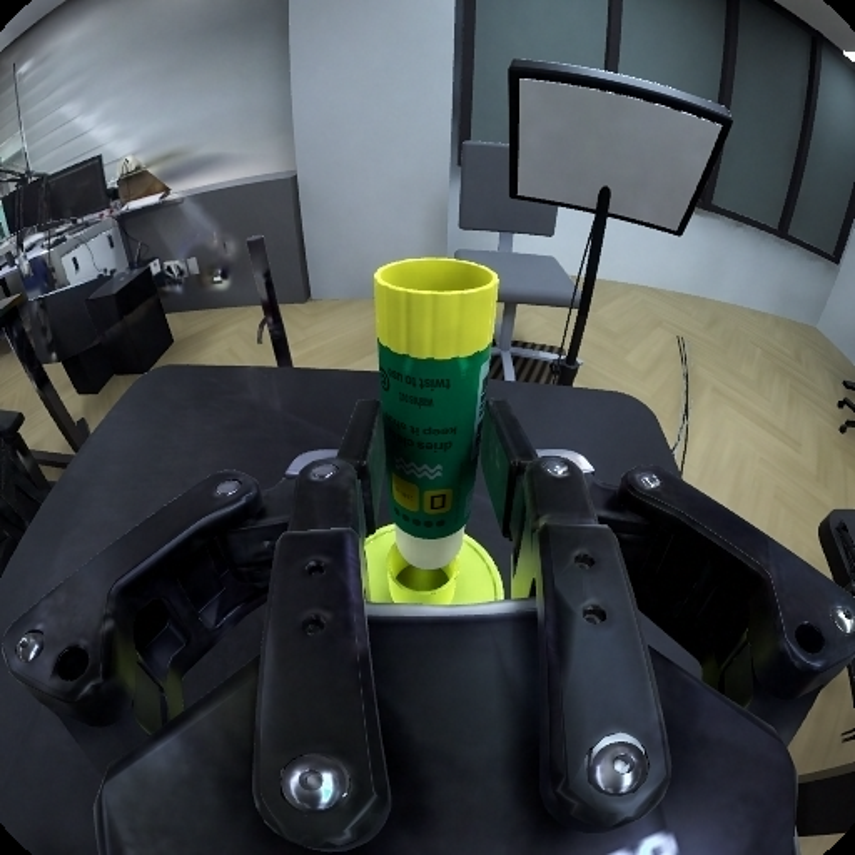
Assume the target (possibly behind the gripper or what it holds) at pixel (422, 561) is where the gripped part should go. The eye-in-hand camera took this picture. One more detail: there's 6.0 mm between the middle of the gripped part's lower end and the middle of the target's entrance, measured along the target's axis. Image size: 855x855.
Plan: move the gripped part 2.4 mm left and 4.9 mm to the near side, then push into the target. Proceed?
Not yet. Swing the gripped part's top 5° to the near side, pivoting on its bottom. Then make that move, and push it straight in.
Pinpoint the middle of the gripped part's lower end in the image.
[429, 544]
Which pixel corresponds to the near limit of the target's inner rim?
[421, 592]
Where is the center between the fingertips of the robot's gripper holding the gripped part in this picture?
[433, 428]
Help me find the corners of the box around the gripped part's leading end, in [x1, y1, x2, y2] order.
[399, 521, 458, 570]
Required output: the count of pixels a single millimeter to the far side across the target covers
2.1
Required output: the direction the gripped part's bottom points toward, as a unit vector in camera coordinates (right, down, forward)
[-0.01, 0.78, 0.63]
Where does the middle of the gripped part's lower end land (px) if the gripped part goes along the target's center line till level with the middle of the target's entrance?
[428, 551]
